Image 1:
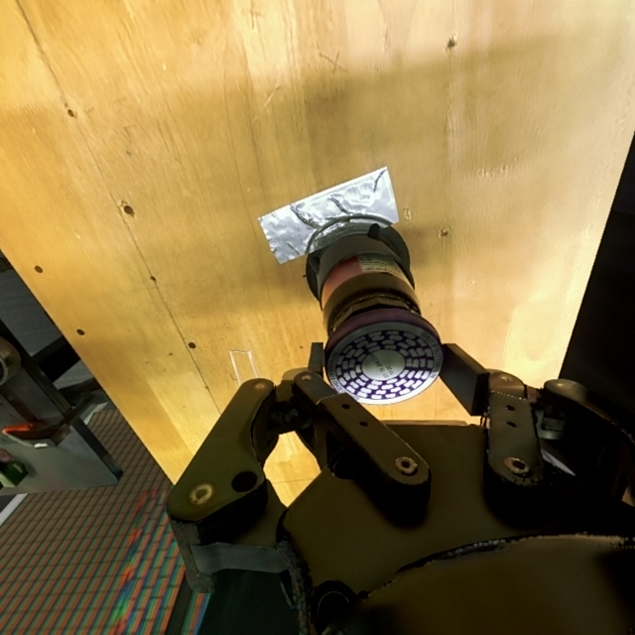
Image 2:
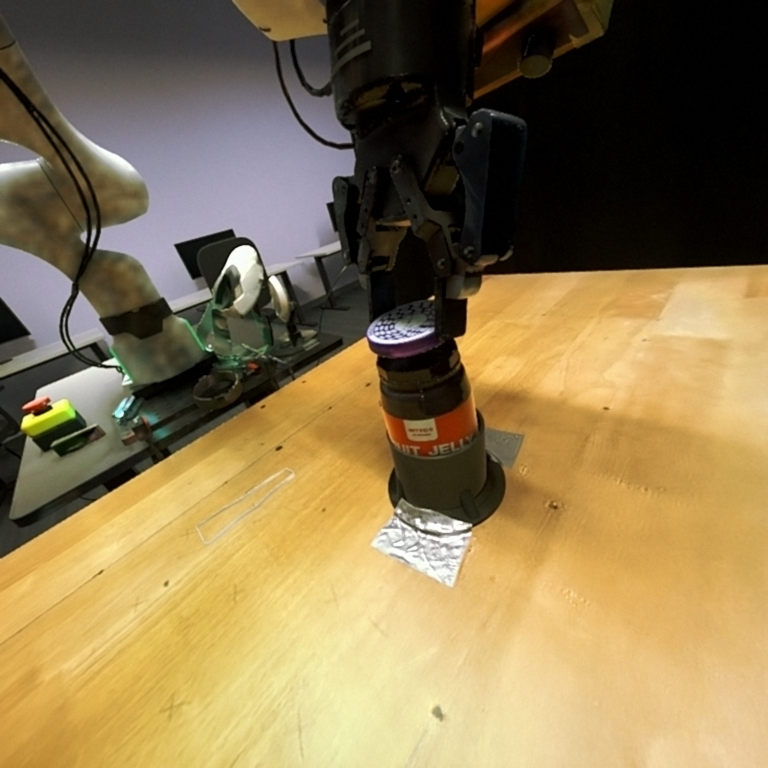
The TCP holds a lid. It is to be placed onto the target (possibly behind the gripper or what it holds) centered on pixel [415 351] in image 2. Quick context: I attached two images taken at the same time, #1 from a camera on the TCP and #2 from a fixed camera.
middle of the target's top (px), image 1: [379, 345]
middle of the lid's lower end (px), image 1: [381, 356]
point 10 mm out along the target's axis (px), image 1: [382, 355]
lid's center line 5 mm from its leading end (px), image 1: [382, 362]
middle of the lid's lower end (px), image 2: [413, 331]
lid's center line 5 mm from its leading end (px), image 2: [411, 325]
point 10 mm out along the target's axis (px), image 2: [413, 339]
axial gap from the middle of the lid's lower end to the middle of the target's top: 14.5 mm
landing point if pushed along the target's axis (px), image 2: [417, 349]
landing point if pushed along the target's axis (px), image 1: [376, 342]
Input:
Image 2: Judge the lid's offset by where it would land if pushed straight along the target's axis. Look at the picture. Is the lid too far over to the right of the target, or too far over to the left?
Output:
right
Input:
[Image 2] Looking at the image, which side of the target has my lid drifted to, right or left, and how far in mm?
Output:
Right, 1.3 mm
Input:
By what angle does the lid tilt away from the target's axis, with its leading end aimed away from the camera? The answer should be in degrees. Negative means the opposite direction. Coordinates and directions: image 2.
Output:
3
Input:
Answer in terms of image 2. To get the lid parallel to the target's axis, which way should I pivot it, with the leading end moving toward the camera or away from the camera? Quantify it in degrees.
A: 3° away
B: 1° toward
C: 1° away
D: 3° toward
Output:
D
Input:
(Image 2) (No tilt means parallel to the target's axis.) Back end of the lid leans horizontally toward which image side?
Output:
Left
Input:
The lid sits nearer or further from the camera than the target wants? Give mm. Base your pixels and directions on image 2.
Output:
Further, 3.1 mm.
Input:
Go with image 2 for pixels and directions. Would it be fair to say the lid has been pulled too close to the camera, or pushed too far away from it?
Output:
pushed
